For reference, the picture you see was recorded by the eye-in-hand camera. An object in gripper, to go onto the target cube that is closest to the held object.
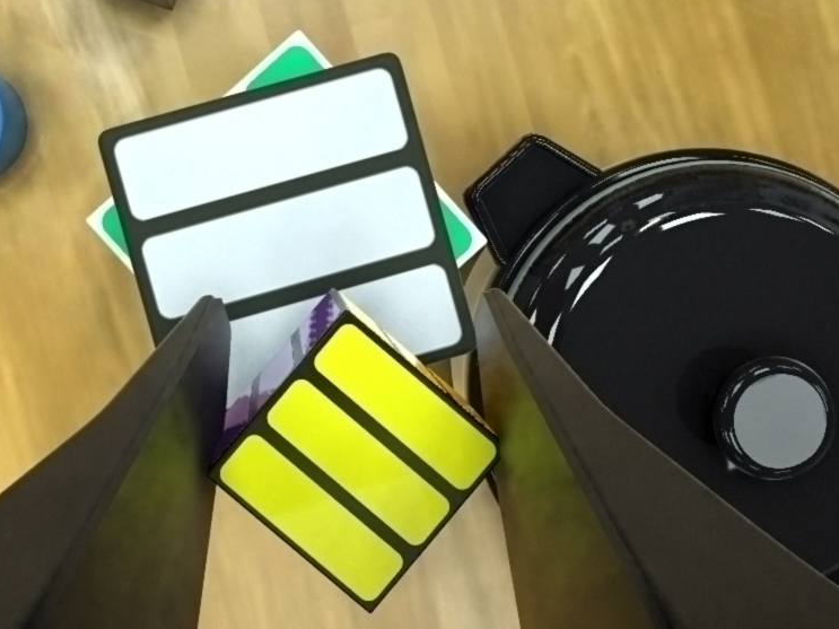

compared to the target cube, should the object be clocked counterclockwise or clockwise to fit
clockwise
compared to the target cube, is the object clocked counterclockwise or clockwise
counterclockwise
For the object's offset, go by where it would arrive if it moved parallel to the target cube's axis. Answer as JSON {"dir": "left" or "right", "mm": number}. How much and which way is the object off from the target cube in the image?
{"dir": "right", "mm": 8.6}
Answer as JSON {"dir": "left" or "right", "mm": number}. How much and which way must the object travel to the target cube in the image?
{"dir": "left", "mm": 8.6}
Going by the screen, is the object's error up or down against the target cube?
The error is down on the screen.
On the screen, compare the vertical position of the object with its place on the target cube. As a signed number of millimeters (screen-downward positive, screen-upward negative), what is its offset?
+26.9 mm
